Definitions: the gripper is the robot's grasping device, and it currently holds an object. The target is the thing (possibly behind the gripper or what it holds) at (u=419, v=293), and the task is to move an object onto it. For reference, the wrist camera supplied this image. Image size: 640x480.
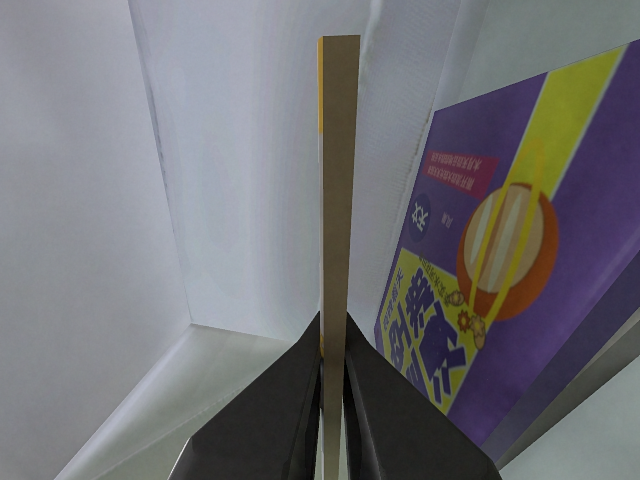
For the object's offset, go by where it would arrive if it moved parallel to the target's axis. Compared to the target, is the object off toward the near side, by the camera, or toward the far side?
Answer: Toward the far side, 12 mm.
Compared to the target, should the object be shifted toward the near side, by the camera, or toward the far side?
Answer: Toward the near side, 12 mm.
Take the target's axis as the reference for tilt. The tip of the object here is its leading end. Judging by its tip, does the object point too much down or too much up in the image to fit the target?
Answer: up
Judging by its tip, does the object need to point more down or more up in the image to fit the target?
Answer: down
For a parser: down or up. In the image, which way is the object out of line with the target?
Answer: down
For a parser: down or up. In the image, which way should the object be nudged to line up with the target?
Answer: up
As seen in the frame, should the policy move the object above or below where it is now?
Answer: Above
